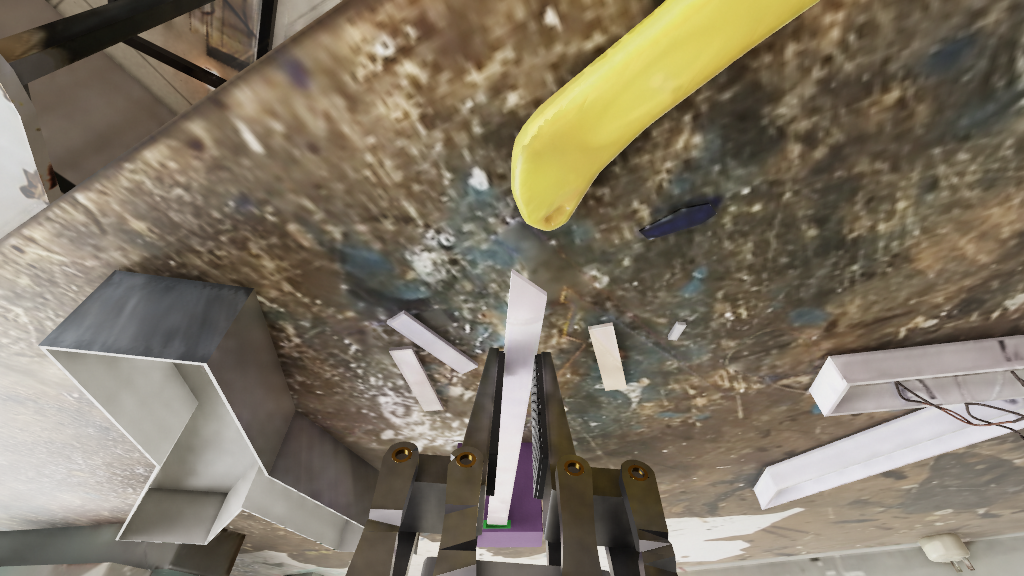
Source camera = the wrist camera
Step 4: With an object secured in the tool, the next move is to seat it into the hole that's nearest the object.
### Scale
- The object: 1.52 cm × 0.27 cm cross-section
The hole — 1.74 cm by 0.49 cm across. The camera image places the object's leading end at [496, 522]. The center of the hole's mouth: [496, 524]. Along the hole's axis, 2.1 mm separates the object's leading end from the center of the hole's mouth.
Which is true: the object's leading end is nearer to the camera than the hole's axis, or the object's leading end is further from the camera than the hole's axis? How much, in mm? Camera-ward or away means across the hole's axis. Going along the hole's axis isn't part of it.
Further, 0.5 mm
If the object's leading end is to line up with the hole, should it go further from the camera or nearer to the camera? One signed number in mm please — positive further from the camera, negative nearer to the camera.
-0.5
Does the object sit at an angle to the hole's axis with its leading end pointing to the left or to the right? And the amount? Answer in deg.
Left, 6°
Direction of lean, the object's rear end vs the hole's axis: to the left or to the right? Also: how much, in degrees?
Right, 6°
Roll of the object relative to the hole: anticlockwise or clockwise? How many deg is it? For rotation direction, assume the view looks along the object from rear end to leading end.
Clockwise, 1°
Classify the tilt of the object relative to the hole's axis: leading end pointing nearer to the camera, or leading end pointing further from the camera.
Nearer
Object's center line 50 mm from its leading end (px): [500, 495]
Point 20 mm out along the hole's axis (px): [495, 515]
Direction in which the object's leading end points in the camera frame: [-0.08, 0.76, 0.65]
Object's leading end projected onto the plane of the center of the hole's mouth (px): [497, 523]
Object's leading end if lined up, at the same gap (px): [496, 523]
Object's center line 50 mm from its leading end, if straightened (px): [493, 499]
